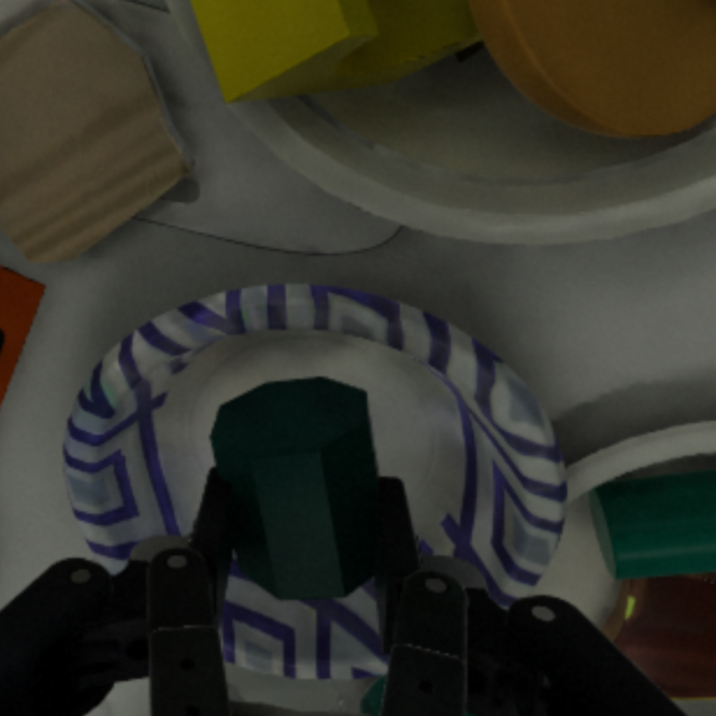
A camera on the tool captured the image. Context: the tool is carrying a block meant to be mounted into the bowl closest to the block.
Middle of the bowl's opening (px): (299, 515)
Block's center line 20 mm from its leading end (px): (302, 484)
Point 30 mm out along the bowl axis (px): (293, 597)
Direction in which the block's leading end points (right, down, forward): [0.16, -0.31, 0.94]
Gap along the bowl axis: 5.6 mm
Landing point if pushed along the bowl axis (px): (306, 431)
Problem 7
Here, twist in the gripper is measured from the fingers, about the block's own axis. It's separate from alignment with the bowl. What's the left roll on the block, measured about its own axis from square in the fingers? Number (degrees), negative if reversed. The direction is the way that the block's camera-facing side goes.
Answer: +11
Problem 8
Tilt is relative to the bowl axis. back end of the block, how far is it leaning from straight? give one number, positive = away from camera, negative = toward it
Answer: -8°
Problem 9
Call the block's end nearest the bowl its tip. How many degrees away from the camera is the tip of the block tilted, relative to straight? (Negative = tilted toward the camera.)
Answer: 8°
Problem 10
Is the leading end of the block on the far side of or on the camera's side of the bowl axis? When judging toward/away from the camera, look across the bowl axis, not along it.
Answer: Camera's side
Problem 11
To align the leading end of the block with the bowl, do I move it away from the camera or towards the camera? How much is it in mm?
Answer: 31.9 mm away
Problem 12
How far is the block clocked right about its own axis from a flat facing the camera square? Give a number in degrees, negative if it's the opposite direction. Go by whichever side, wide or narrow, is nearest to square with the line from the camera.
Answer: -13
